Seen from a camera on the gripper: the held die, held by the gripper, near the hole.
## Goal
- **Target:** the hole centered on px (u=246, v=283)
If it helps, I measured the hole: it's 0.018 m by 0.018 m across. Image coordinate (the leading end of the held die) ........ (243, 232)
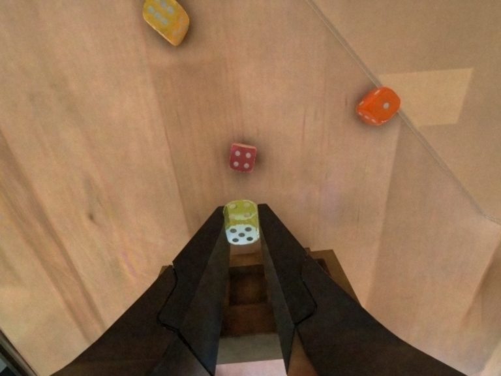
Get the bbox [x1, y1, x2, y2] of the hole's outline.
[224, 263, 268, 306]
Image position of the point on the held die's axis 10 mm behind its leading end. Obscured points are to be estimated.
(240, 217)
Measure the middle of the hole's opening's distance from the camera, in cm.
9.4 cm
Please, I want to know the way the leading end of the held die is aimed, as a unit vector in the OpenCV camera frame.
[0.10, 0.79, 0.60]
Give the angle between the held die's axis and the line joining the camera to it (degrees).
40°
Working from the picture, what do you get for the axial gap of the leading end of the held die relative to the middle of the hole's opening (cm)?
1.9 cm
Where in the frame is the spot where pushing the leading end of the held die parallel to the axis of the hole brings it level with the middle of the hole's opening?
(248, 258)
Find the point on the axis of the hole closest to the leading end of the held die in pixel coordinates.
(240, 256)
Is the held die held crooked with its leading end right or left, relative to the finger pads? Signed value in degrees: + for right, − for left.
2
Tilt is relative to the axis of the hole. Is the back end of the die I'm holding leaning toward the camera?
Yes.
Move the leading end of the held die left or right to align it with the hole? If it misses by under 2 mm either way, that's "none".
Left
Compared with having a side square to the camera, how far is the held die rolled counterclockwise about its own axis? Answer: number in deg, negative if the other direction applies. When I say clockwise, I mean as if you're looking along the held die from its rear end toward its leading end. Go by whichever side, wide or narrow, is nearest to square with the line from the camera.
-8
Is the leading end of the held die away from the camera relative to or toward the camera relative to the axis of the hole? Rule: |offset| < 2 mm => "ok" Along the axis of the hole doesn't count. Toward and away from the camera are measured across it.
Away
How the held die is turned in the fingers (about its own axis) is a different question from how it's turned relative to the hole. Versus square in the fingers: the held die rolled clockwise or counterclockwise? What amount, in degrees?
0°
